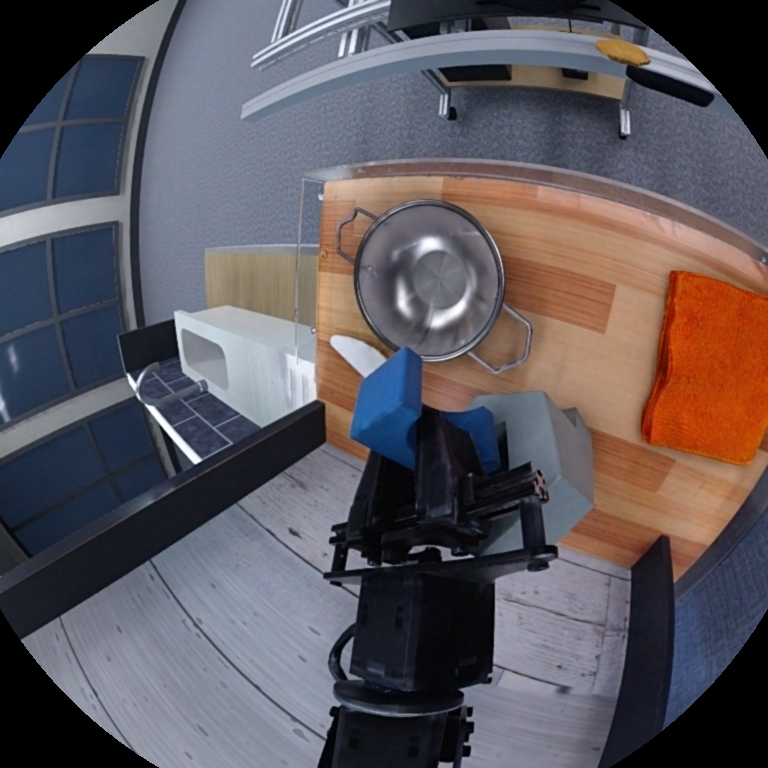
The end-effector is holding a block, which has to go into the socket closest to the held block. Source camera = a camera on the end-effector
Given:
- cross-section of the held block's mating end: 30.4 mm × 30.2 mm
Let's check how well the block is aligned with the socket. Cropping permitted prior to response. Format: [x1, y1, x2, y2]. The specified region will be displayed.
[330, 370, 520, 560]
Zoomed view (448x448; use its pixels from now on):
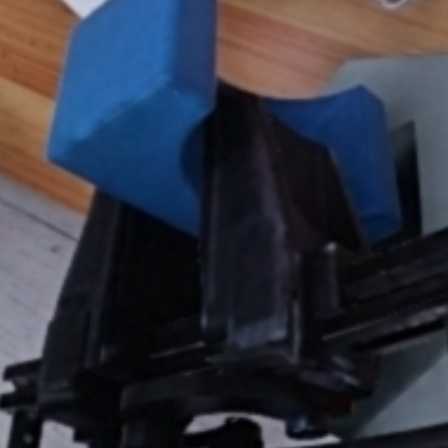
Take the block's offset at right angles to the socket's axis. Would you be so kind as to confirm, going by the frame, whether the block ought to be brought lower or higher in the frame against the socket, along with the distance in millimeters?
Lower, 2.8 mm
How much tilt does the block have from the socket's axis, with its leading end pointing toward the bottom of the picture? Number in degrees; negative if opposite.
-1.7
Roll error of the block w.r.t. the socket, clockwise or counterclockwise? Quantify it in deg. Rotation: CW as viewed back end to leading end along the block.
1.9° counterclockwise
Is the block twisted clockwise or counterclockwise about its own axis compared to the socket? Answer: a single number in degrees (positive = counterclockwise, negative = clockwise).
1.9
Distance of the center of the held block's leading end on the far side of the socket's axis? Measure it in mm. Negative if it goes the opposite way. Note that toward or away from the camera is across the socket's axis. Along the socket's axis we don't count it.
2.8
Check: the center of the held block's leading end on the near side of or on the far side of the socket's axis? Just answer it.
Far side
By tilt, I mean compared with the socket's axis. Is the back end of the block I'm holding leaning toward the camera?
Yes.
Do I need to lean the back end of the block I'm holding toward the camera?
No.
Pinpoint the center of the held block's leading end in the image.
(334, 191)
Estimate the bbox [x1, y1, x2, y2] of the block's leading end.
[274, 101, 407, 280]
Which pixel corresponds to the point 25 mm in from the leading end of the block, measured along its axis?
(255, 140)
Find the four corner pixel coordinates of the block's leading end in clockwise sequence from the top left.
(274, 160), (386, 101), (407, 229), (279, 280)
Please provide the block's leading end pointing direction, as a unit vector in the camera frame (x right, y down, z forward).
[0.75, 0.51, 0.43]
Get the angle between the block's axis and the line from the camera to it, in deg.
43.7
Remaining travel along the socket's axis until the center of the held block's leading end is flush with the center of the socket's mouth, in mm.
5.4 mm
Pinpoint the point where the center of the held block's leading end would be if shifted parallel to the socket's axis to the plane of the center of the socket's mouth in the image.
(350, 203)
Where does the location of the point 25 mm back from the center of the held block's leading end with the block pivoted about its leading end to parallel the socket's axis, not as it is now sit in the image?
(250, 131)
